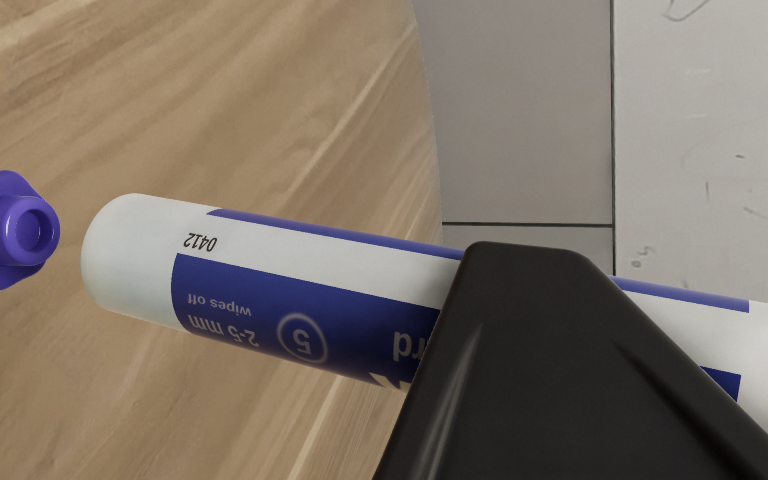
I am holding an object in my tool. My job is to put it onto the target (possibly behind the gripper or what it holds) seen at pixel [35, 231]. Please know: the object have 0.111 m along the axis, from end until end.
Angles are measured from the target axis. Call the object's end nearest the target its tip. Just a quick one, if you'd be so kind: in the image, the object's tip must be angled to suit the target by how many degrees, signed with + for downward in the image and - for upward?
+7.9°
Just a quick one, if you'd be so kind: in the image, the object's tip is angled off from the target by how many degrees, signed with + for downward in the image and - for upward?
-7.9°
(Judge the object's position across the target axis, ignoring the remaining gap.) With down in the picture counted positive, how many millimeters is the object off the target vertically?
3 mm
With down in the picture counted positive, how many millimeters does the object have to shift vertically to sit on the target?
-3 mm
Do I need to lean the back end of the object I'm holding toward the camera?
No.
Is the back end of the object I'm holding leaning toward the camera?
Yes.
